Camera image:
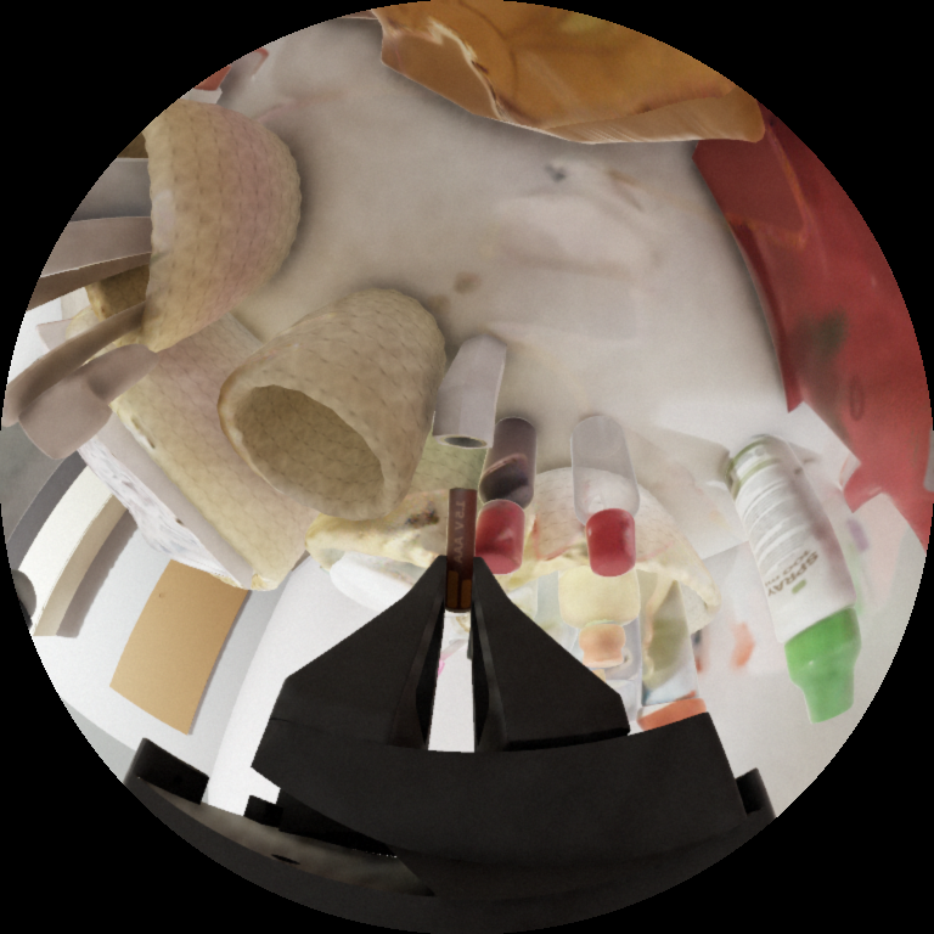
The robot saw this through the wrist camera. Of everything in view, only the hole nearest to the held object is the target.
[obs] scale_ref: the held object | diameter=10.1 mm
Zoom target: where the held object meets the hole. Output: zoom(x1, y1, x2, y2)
zoom(340, 390, 590, 640)
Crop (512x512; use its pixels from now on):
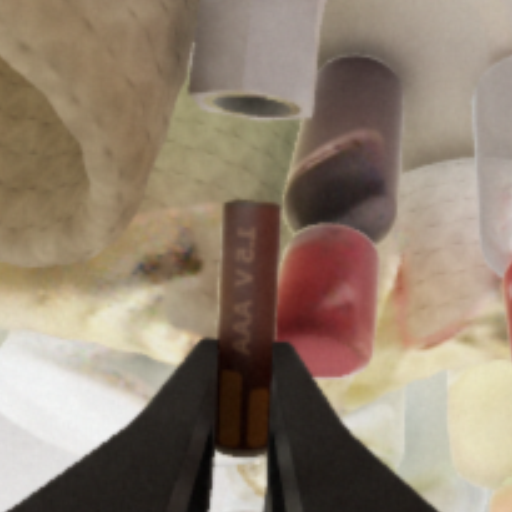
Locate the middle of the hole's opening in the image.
(252, 106)
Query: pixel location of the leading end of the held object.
(252, 202)
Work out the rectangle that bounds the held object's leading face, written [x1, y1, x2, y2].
[222, 200, 281, 204]
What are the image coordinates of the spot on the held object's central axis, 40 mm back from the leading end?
(242, 431)
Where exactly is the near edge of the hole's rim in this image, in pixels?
(253, 96)
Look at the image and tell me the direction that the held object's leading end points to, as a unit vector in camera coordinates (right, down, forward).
[0.04, -0.99, 0.13]
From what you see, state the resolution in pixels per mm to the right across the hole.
5.4
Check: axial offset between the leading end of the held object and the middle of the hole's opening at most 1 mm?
No
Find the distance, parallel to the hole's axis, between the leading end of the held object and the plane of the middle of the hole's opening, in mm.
18 mm
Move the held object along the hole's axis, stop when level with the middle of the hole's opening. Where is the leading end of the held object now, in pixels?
(262, 98)
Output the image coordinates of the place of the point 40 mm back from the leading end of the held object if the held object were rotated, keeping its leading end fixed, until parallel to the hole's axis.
(228, 431)
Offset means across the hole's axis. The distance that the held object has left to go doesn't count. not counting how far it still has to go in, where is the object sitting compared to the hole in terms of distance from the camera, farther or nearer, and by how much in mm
nearer, 7 mm
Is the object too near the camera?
Yes
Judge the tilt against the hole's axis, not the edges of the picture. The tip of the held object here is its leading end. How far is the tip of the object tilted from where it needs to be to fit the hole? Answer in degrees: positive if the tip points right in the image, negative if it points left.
-3°
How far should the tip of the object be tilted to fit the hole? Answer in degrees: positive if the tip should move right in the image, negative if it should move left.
+3°
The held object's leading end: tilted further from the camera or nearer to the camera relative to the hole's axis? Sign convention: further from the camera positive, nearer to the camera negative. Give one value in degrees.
-1
